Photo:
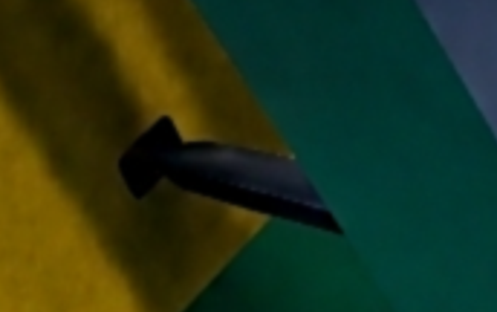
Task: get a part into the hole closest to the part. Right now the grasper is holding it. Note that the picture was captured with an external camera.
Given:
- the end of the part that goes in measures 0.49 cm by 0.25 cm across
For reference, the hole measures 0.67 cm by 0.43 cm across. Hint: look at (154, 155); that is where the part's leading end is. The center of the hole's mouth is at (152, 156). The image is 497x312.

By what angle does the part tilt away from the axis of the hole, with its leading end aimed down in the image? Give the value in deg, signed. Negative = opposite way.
-4

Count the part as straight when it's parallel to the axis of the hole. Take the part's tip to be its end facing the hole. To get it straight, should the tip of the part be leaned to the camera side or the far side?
Lean it 11° to the far side.

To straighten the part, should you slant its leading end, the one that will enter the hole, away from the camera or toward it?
away

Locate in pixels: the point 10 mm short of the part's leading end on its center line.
(256, 182)

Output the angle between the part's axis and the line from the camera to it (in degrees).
54

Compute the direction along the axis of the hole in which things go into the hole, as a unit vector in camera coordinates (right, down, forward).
[-0.64, -0.06, 0.76]

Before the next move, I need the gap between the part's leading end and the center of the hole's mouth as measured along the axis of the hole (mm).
0
